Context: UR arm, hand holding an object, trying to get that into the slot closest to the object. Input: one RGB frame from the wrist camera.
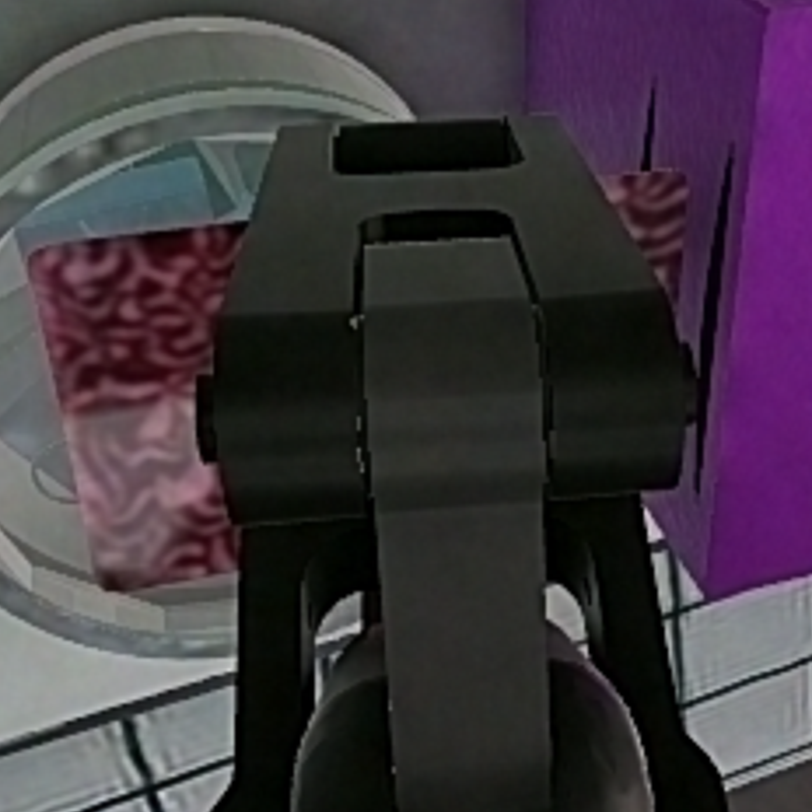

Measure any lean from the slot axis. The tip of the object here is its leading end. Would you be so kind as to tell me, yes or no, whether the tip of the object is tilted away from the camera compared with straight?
No
